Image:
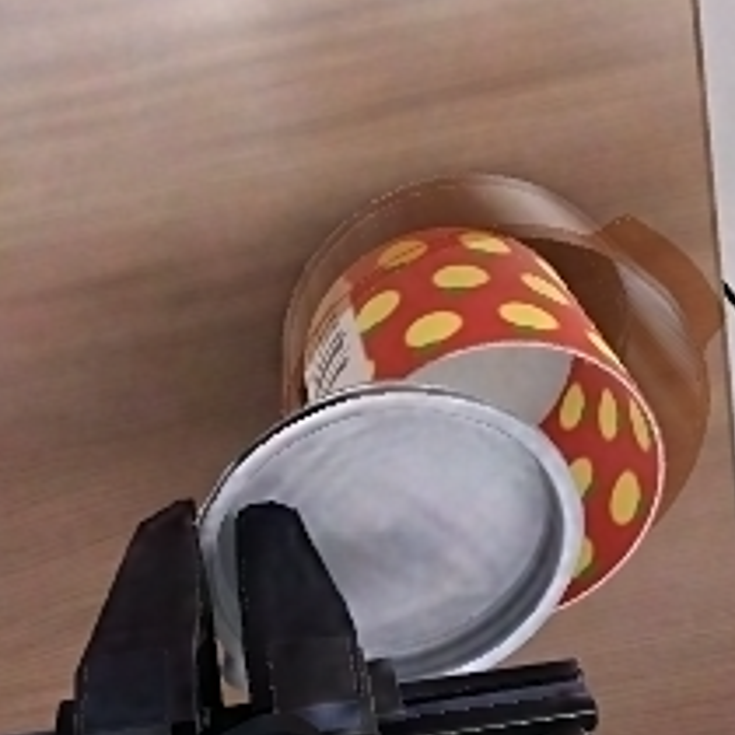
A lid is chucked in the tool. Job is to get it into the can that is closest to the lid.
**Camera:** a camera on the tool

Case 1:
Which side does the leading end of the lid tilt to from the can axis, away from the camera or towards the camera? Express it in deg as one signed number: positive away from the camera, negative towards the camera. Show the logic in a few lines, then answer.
If it were straight, the lid would be seen about 37° from end-on
It's seen about 42° from end-on
Its tail end leans 42 - 37 = 5° away from the camera, so its leading end points towards the camera
Final answer: -5

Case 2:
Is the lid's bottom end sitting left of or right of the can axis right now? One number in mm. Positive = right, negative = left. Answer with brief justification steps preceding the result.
Leading end at [383, 521], can at [498, 493]
Gap along the axis ≈ 5.2 mm
Pushed straight in, it lands at [378, 504]
Its miss has a component of 117.7 px left
Scale that way ≈ 5.6 px/mm
Offset = 117.7 / 5.6 = 21.0 mm
Final answer: -21.0

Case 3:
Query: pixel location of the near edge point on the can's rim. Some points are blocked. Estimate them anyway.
[457, 353]

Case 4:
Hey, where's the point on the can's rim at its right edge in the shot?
[658, 442]

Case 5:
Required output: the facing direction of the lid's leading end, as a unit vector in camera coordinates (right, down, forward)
[-0.15, -0.46, 0.87]

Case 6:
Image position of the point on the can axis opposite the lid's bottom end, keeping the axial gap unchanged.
[505, 509]

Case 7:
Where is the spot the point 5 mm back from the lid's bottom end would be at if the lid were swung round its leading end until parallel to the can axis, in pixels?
[387, 539]
